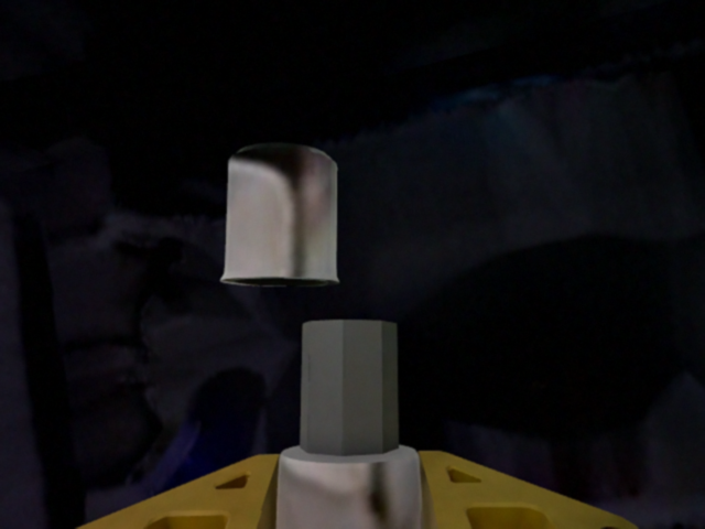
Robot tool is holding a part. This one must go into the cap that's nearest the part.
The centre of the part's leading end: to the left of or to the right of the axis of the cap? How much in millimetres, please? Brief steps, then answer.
Leading end at [349, 322], cap at [281, 282]
Gap along the axis ≈ 8.0 mm
Pushed straight in, it lands at [349, 279]
Its miss has a component of 68.1 px to the right
Scale that way ≈ 5.21 px/mm
Offset = 68.1 / 5.21 = 13.1 mm
=> Right, 13.1 mm
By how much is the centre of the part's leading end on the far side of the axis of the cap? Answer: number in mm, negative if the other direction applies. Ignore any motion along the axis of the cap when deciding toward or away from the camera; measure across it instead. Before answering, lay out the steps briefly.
Leading end at [349, 322], cap at [281, 282]
Gap along the axis ≈ 8.0 mm
Pushed straight in, it lands at [349, 279]
Its miss has a component of 3.4 px nearer to the camera
Scale that way ≈ 0.43 px/mm
Offset = 3.4 / 0.43 = 7.9 mm
=> -7.9
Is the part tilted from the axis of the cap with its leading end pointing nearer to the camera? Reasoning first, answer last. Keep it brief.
Leading end at [349, 322]
30 mm back along its center line: [350, 497]
If it were straight, that would be at [348, 493]
The difference has a component of 5.2 px nearer to the camera
At about 1.98 px/mm, that's 5.2 / 1.98 = 2.6 mm
Its tail end leans asin(2.6 / 30) = 5° that way, so its leading end points further from the camera
=> No
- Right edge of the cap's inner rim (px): [328, 282]
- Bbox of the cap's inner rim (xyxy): [232, 278, 327, 285]
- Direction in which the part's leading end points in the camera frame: [-0.01, -0.98, 0.20]
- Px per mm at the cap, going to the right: 5.1
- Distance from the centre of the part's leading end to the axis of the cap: 15.3 mm
